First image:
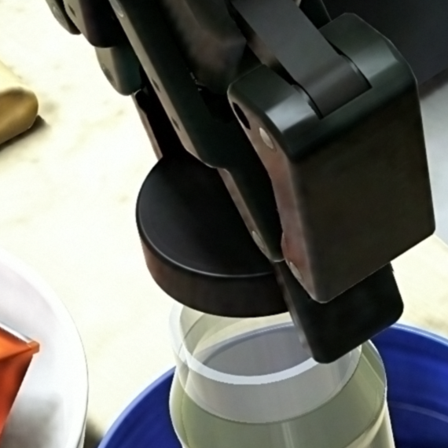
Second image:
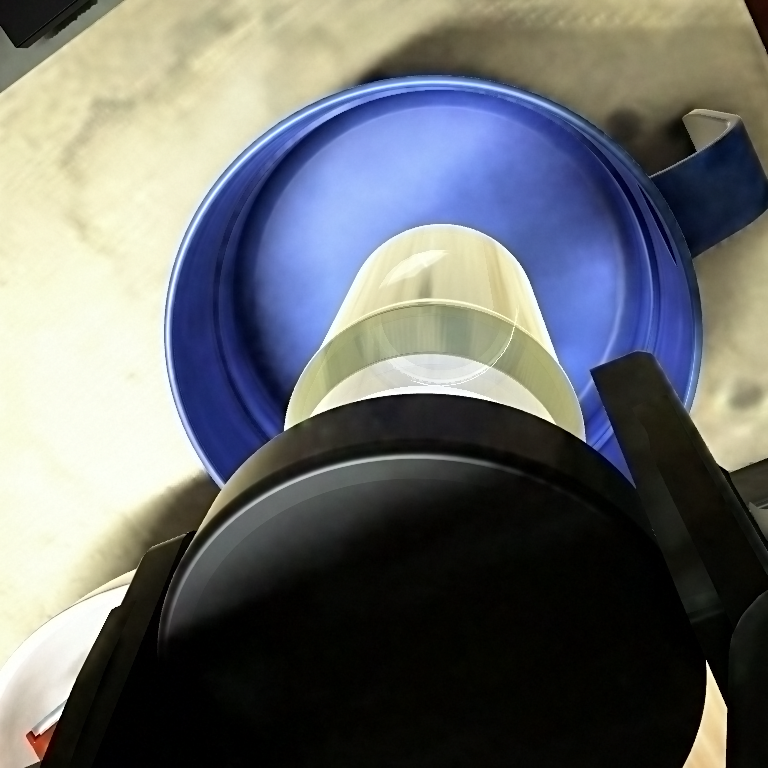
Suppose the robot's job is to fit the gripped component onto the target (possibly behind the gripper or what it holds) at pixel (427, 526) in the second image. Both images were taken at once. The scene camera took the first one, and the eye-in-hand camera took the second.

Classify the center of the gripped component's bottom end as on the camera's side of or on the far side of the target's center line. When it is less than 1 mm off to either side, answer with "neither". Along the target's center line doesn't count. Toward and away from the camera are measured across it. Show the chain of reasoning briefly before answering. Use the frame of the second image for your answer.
The second image: leading end at (428, 617), target at (427, 526)
The first image: leading end at (262, 232), target at (260, 315)
Let g be the gap along the axis, d the offset away from the second image's camera, and s the offset to the right in the second image
s ≈ 0.7 mm
In the second image it looks 9.1 mm out along the axis: 0.51 g + 0.86 d - 0.01 s = 9.1
In the first image it looks 16.6 mm out along the axis: 0.71 g + 0.08 d - 0.7 s = 16.6
Solving: g = 24.5 mm, d = -3.9 mm
So: camera's side
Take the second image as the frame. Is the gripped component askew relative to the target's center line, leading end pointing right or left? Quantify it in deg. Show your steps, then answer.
Leading end at (428, 617)
10 mm back along its center line: (423, 684)
If it were straight, that would be at (425, 684)
The difference has a component of 1.3 px left
At about 10.94 px/mm, that's 1.3 / 10.94 = 0.1 mm
Its rear end leans asin(0.1 / 10) = 1° that way, so its leading end points right
So: 1° right
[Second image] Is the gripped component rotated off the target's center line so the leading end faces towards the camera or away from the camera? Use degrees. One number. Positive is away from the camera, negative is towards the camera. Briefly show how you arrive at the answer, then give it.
Leading end at (428, 617)
10 mm back along its center line: (423, 684)
If it were straight, that would be at (425, 684)
The difference has a component of 0.3 px away from the camera
At about 8.78 px/mm, that's 0.3 / 8.78 = 0.0 mm
Its rear end leans asin(0.0 / 10) = 0° that way
So: 0
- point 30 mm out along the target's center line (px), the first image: (238, 215)
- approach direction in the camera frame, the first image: [0.12, 0.72, 0.68]
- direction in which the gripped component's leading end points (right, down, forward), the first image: [0.13, 0.73, 0.67]
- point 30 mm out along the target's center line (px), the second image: (417, 683)
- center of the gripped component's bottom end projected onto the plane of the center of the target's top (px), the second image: (434, 500)
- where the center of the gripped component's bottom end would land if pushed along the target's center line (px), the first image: (279, 314)
